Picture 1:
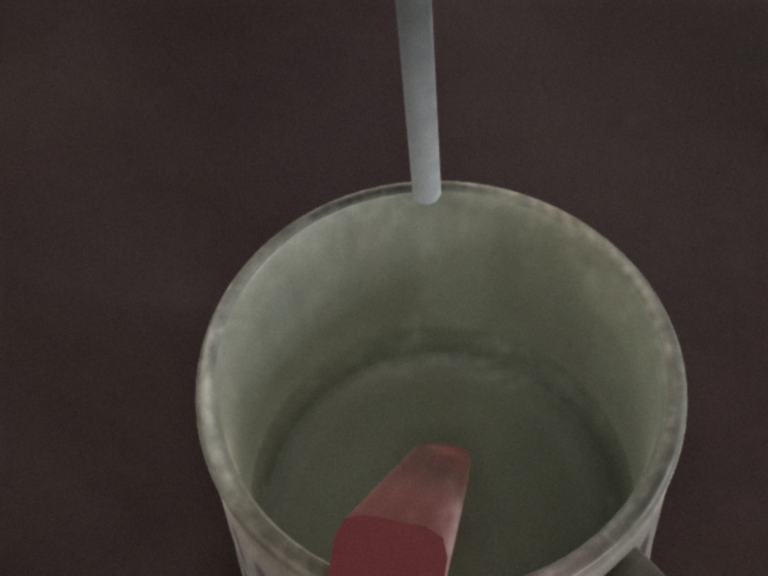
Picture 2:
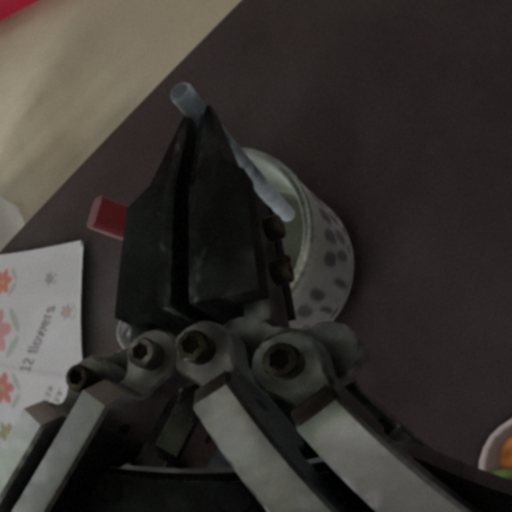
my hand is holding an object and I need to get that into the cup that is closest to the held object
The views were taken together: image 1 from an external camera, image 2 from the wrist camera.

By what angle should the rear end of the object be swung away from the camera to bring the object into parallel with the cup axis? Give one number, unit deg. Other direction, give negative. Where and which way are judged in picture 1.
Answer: 1
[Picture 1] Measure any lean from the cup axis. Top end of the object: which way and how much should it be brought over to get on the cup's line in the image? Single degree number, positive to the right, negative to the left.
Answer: 2°
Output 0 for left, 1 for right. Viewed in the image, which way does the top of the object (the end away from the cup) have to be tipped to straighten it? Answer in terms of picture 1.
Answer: 1
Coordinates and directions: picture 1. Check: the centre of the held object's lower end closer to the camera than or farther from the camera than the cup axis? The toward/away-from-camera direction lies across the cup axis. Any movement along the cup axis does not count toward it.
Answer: Farther
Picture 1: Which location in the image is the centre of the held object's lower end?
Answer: (426, 195)
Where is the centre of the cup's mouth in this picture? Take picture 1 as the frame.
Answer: (437, 360)
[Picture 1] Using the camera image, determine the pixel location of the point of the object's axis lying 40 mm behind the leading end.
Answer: (417, 53)
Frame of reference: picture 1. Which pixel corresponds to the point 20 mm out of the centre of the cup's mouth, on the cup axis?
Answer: (436, 304)
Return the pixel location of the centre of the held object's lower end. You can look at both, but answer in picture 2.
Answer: (288, 215)
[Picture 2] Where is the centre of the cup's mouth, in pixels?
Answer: (210, 235)
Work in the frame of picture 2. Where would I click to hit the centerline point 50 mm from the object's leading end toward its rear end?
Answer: (242, 164)
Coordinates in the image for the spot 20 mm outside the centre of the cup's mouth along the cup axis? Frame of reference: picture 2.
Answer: (189, 221)
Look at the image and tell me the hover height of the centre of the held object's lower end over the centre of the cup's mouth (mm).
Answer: 4.4 mm
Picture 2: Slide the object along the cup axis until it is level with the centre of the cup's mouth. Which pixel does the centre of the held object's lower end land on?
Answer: (291, 218)
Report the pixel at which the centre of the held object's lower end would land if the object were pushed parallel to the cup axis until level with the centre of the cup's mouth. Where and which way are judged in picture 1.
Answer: (427, 207)
